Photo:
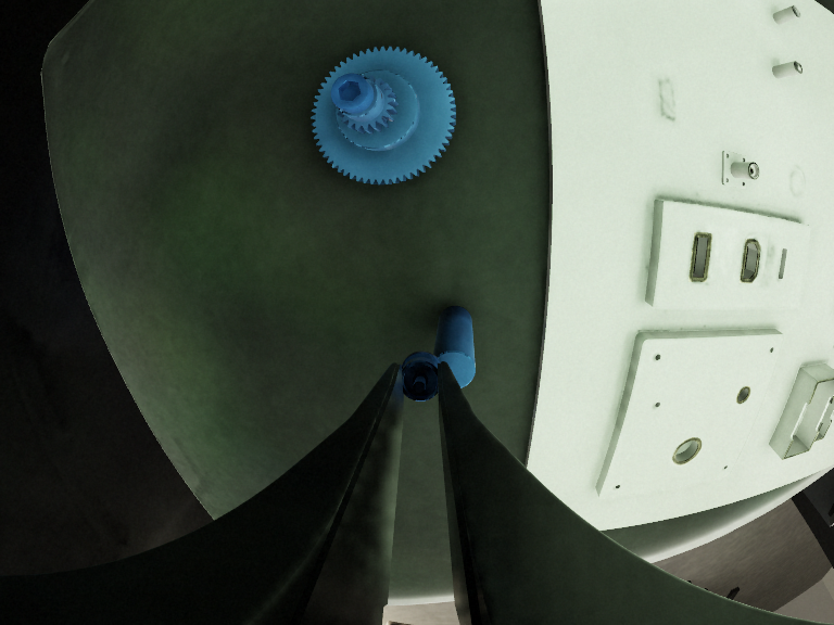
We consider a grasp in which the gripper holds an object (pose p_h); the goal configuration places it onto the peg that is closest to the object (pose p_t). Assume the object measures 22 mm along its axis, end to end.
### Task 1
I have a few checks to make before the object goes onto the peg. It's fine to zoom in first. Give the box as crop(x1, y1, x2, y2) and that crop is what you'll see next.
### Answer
crop(330, 290, 520, 480)
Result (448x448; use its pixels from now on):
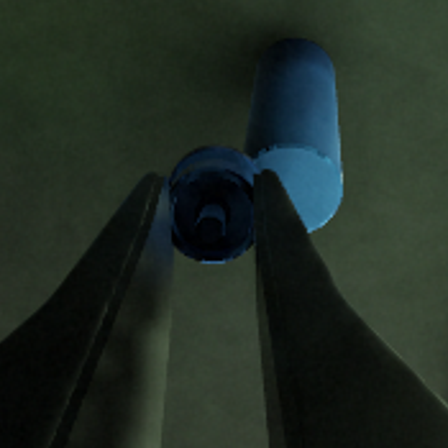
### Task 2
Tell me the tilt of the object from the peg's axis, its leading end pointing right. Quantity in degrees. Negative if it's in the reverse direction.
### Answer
-2
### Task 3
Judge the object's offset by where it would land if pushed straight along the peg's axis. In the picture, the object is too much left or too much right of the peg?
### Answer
Too much left
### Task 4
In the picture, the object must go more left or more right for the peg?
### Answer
More right
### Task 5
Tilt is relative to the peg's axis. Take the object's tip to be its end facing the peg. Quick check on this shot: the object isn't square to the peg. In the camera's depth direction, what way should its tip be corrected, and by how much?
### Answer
Toward the camera, 16°
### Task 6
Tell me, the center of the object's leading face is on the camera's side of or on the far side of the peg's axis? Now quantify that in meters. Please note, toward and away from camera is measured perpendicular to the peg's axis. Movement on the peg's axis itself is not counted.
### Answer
camera's side, 0.0004 m
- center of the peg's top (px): [289, 191]
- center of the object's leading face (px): [216, 191]
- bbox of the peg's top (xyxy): [237, 144, 342, 236]
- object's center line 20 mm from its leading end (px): [210, 226]
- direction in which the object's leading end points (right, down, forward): [0.05, -0.07, 1.00]
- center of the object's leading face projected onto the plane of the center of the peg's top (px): [218, 181]
